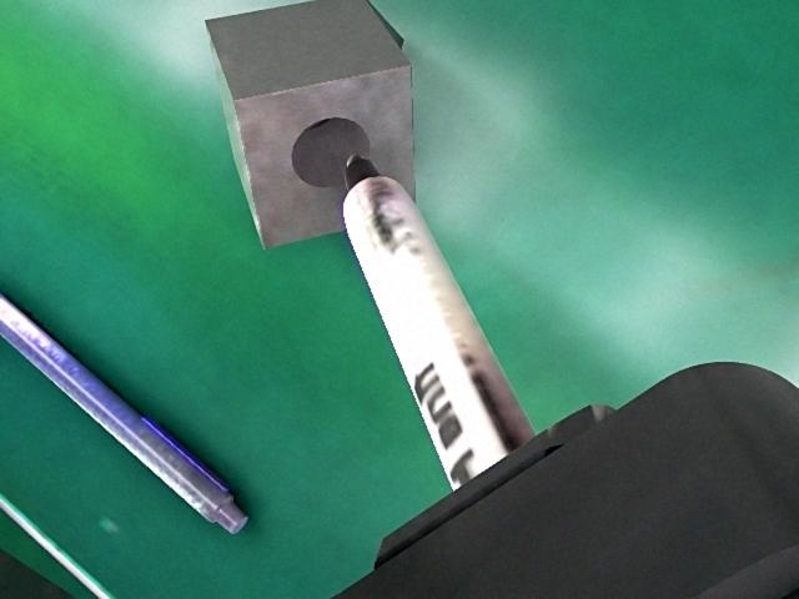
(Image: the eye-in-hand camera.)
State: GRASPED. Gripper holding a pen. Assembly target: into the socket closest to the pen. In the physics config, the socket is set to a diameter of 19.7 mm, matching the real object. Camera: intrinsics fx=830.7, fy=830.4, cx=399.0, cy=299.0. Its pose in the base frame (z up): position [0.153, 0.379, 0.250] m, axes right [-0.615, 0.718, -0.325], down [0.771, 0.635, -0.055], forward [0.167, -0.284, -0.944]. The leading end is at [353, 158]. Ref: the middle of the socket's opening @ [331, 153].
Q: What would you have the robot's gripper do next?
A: Shift the pen 4.3 mm to the left and 2.3 mm nearer to the camera. Then push it straight in.
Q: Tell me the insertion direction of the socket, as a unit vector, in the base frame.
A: [-0.20, -0.84, -0.51]
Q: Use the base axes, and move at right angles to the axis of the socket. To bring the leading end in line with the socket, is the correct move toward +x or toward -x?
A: +x
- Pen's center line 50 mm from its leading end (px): [416, 293]
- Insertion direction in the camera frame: [-0.31, -0.66, 0.69]
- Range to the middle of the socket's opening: 20.5 cm
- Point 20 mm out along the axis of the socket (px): [354, 201]
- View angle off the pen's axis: 36°
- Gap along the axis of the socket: 2.5 mm
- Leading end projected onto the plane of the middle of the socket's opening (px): [350, 152]
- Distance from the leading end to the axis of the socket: 4.9 mm
